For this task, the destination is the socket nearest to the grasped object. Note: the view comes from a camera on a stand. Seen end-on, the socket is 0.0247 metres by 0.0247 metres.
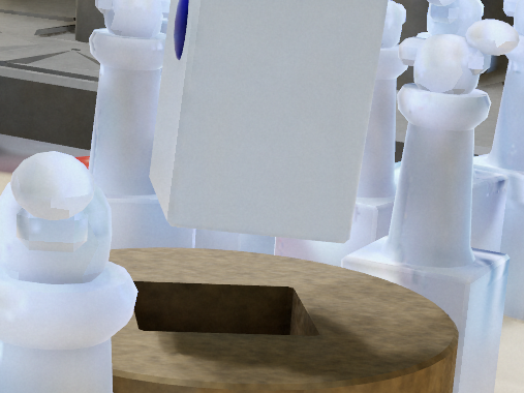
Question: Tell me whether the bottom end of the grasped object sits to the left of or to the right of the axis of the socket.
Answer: right
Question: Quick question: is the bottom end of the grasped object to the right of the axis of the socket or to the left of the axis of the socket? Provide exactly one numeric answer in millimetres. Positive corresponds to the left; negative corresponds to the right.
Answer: -2.6
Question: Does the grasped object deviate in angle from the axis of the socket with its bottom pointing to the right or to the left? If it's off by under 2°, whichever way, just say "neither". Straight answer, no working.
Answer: left
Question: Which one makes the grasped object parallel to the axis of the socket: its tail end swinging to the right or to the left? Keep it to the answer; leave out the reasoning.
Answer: left
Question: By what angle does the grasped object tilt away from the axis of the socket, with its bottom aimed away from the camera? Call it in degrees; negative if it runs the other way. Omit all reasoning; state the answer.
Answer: 1
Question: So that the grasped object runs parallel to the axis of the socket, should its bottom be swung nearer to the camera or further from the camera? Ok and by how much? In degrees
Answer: 1° nearer
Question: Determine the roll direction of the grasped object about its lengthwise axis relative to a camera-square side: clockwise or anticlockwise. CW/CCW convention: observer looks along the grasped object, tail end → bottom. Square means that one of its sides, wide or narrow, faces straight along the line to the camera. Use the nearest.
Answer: anticlockwise
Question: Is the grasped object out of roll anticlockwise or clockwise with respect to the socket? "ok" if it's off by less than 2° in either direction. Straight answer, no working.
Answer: ok
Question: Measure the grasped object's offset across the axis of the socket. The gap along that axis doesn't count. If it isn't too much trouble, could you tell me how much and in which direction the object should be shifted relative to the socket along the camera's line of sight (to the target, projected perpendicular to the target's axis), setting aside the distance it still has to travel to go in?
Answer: 7.8 mm away from the camera
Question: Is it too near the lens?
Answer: Yes
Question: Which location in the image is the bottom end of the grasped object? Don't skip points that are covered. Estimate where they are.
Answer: (245, 212)
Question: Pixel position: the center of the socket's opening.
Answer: (220, 307)
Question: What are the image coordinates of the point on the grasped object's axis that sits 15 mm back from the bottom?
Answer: (261, 102)
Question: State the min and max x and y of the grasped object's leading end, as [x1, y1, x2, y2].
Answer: [148, 180, 350, 245]
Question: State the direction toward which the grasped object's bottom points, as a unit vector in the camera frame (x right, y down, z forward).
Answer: [-0.16, 0.93, 0.33]
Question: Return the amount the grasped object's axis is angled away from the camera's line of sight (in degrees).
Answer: 76
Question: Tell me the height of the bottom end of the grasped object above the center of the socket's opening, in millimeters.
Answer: 15.8
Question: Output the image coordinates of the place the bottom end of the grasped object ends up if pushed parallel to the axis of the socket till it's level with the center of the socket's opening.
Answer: (237, 324)
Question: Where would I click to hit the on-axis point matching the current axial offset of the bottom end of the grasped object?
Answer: (227, 198)
